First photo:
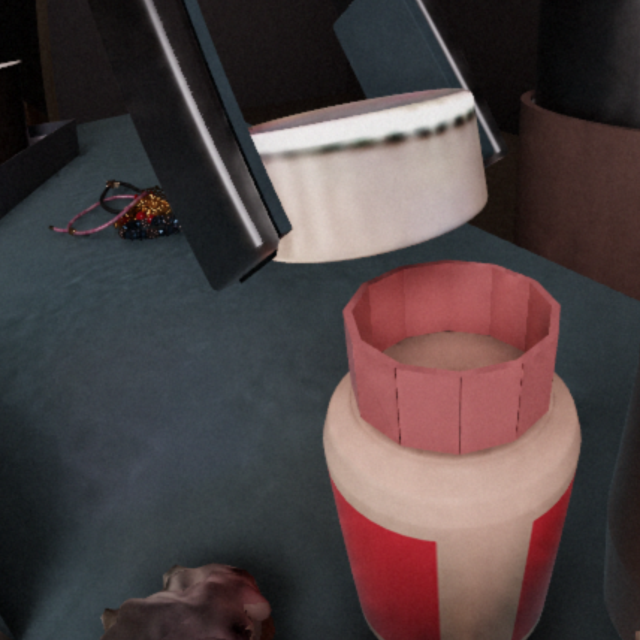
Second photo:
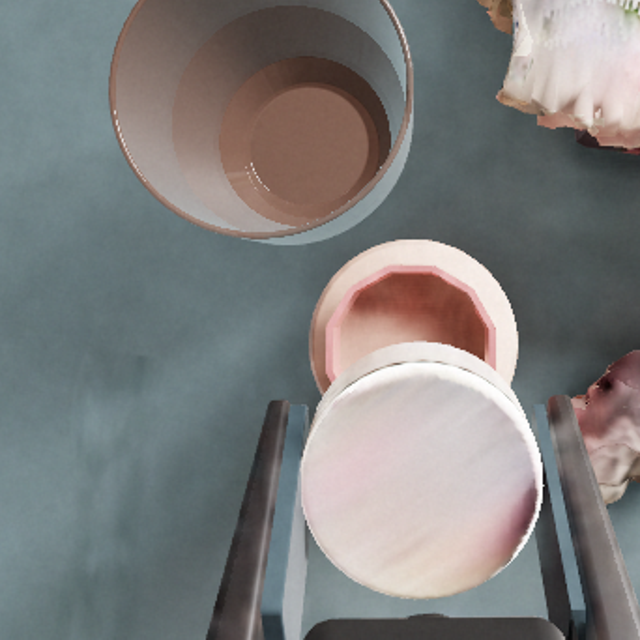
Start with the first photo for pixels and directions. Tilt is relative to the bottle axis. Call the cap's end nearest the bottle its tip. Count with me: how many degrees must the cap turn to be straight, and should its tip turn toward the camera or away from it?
7 degrees, away from the camera.

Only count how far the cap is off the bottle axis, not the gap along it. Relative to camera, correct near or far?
Near

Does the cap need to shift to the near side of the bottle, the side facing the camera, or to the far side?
near

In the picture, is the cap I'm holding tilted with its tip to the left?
No

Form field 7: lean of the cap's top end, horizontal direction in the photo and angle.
Left, 9°

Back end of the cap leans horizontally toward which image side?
Left

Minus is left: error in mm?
-13.4 mm
